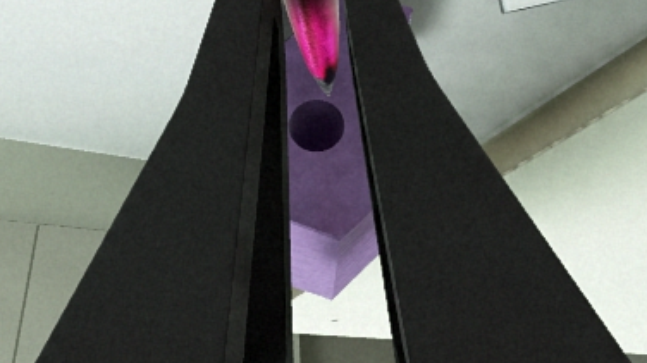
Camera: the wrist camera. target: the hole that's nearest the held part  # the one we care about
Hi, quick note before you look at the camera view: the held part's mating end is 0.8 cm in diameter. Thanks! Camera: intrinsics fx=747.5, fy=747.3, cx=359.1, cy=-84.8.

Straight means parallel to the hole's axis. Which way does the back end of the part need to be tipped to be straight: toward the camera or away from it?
The back end needs to be tipped away from the camera.
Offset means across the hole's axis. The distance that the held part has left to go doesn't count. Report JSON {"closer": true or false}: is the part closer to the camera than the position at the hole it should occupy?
{"closer": false}
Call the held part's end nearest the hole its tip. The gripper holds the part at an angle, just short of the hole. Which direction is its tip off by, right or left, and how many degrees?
Right, 4 degrees
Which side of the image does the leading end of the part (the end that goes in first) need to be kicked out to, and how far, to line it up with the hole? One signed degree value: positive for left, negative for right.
4°
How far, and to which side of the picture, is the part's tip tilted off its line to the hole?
4° to the right
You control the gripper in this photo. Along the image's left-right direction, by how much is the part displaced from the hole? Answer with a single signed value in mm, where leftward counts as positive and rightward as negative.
-2.4 mm
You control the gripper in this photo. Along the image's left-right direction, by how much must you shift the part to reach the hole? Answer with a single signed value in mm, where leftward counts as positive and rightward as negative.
+2.4 mm
